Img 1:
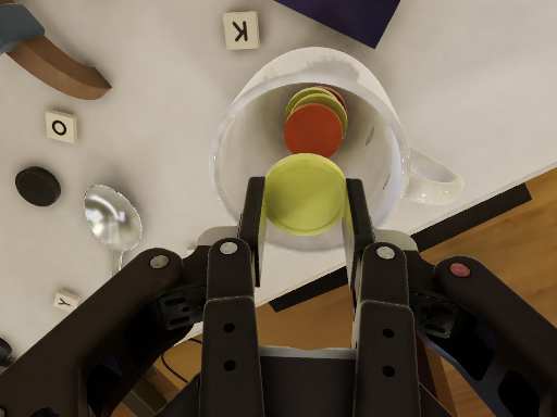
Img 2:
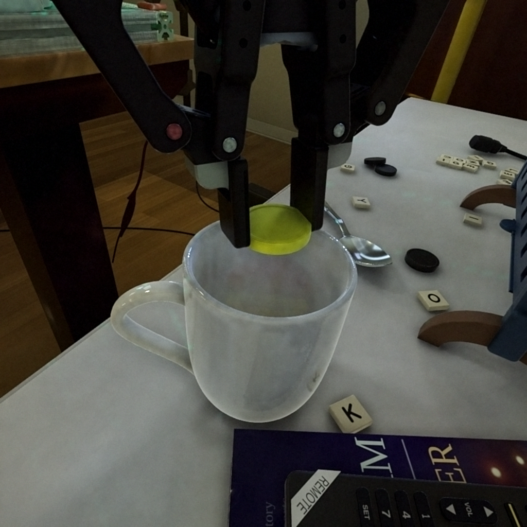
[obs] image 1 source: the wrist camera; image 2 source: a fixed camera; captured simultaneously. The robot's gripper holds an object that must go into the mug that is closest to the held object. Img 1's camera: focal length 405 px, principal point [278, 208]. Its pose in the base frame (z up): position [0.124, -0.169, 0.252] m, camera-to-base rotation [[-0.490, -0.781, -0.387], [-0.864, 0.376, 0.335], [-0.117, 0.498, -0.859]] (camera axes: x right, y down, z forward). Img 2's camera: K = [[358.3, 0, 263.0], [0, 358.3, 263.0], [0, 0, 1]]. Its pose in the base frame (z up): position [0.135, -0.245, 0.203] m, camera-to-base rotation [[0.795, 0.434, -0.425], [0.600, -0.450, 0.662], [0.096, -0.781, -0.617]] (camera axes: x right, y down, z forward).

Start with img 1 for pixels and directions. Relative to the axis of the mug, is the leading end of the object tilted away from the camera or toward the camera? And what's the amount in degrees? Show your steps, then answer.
Leading end at [304, 192]
10 mm back along its center line: [304, 205]
If it were straight, that would be at [303, 205]
The difference has a component of 0.1 px toward the camera
At about 2.4 px/mm, that's 0.1 / 2.4 = 0.0 mm
Its back end leans asin(0.0 / 10) = 0° that way
So: 0 degrees
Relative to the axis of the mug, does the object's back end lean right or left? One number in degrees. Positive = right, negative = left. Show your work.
Leading end at [304, 192]
10 mm back along its center line: [304, 205]
If it were straight, that would be at [303, 205]
The difference has a component of 1.8 px right
At about 2.77 px/mm, that's 1.8 / 2.77 = 0.6 mm
Its back end leans asin(0.6 / 10) = 3° that way, so its leading end points left
So: 3
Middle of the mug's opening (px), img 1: [306, 175]
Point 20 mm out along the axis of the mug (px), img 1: [303, 198]
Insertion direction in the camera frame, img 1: [0.12, -0.50, 0.86]
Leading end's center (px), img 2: [273, 232]
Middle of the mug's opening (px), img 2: [271, 257]
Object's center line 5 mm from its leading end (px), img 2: [274, 223]
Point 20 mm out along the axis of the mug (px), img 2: [276, 221]
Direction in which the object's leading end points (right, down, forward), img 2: [-0.04, 0.77, 0.64]
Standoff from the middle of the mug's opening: 13.7 mm
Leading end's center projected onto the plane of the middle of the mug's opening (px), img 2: [270, 256]
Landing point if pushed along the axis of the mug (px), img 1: [306, 177]
